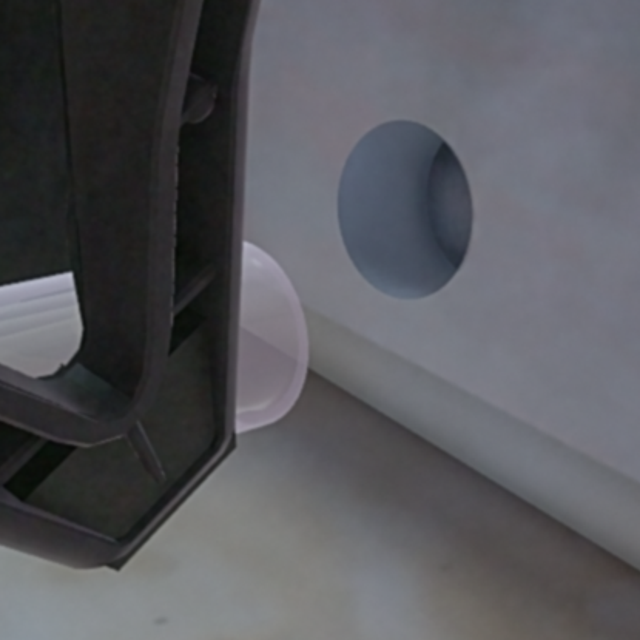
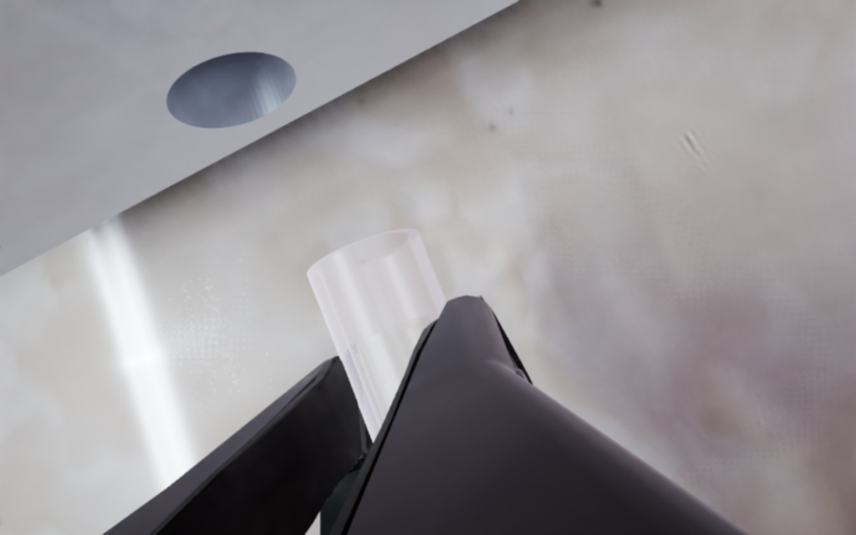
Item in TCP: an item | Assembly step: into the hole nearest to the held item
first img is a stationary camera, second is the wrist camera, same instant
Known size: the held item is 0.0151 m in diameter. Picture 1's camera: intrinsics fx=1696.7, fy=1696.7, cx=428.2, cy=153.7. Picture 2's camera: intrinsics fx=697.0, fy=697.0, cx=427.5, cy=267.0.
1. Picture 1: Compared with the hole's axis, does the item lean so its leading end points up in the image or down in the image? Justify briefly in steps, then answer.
Leading end at (243, 332)
10 mm back along its center line: (145, 357)
If it were straight, that would be at (146, 348)
The difference has a component of 8.8 px down in the image
At about 13.24 px/mm, that's 8.8 / 13.24 = 0.7 mm
Its back end leans asin(0.7 / 10) = 4° that way, so its leading end points up in the image
Final answer: up
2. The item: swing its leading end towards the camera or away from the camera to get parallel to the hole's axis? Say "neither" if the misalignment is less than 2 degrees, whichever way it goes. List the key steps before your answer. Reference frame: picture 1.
If it were straight, the item would be seen about 47° from end-on
It's seen about 50° from end-on
Its back end leans 50 - 47 = 3° away from the camera, so its leading end points towards the camera
Final answer: away
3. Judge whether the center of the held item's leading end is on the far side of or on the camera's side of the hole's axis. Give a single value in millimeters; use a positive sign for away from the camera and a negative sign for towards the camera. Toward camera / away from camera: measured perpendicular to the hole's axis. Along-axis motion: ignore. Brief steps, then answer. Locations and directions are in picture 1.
Picture 1: leading end at (243, 332), hole at (402, 210)
Picture 2: leading end at (363, 253), hole at (233, 92)
Let g be the gap along the axis, d the offset away from picture 1's camera, and s the offset downward in picture 1
s ≈ 8.6 mm
In picture 1 it looks 13.7 mm out along the axis: 0.66 g + 0.75 d - 0.03 s = 13.7
In picture 2 it looks 9.0 mm across the axis (right is positive): -0.64 d + 0.77 s = 9.0
Solving: g = 25.4 mm, d = -3.7 mm
Final answer: -3.7
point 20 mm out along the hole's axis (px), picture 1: (246, 226)
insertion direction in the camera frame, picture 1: [0.65, -0.04, 0.76]
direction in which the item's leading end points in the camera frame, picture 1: [0.66, -0.11, 0.74]
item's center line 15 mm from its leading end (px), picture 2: (406, 363)
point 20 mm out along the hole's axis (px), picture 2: (279, 230)
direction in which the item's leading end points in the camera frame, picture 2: [-0.37, -0.91, 0.16]
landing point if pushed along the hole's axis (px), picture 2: (301, 85)
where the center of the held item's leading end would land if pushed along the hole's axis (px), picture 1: (445, 298)
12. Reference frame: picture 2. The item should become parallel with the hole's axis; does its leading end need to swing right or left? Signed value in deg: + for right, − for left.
1
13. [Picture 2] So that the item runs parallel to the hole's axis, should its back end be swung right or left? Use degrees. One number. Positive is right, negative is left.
-1
